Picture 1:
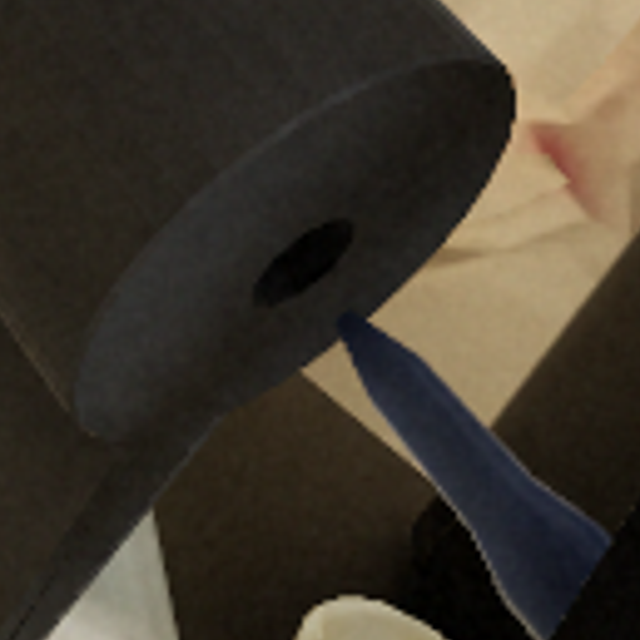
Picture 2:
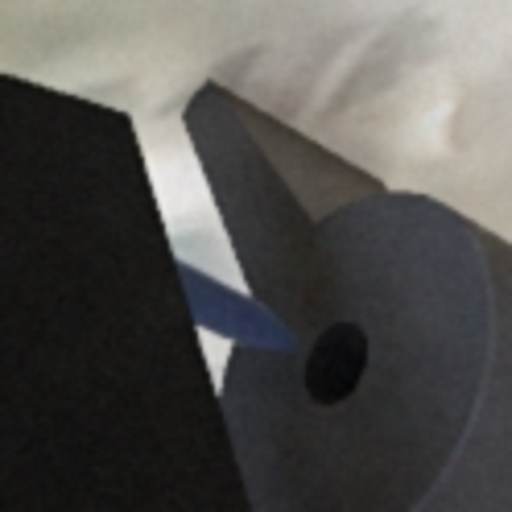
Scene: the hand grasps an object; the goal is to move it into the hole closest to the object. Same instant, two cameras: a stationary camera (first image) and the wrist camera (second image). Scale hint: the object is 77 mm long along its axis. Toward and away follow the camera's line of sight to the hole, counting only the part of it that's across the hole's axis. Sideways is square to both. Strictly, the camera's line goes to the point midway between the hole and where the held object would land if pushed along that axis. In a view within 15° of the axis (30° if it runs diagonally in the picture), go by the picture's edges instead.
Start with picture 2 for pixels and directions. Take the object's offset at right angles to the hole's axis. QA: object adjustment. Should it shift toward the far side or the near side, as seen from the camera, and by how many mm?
Near side, 1.5 mm
